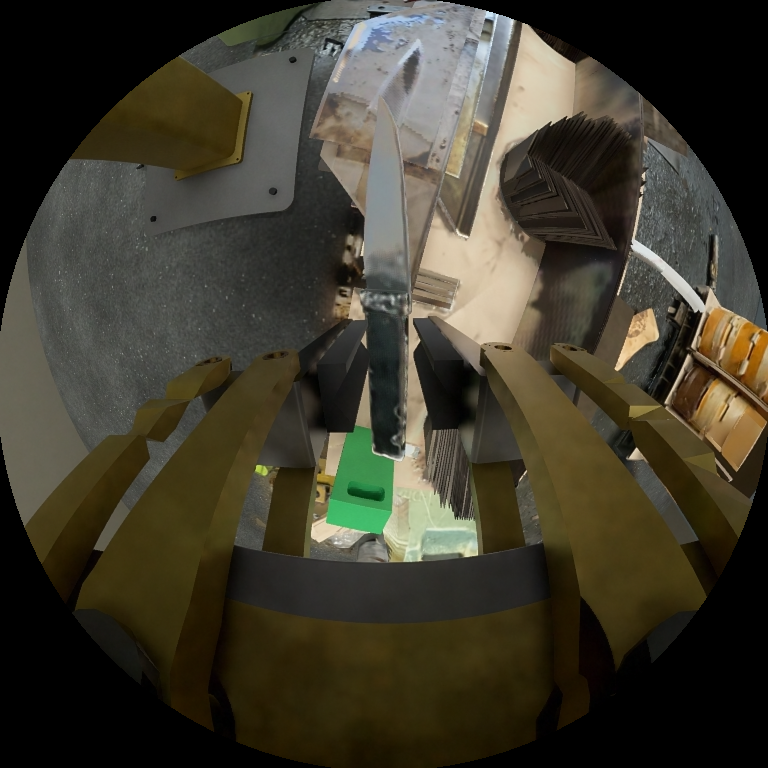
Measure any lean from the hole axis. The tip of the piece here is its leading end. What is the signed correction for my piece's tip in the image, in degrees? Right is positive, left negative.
-15.3°

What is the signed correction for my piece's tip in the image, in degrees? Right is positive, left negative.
-15.3°

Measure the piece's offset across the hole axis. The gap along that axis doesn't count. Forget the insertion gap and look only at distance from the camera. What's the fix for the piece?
Move it toward the camera.

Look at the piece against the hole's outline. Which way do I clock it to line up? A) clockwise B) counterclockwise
B

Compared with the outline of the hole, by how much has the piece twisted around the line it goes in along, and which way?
Clockwise, 23.5°.

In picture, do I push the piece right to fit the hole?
No

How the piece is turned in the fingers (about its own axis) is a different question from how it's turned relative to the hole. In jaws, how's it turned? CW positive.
+25.6°

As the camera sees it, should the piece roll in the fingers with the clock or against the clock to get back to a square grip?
against the clock
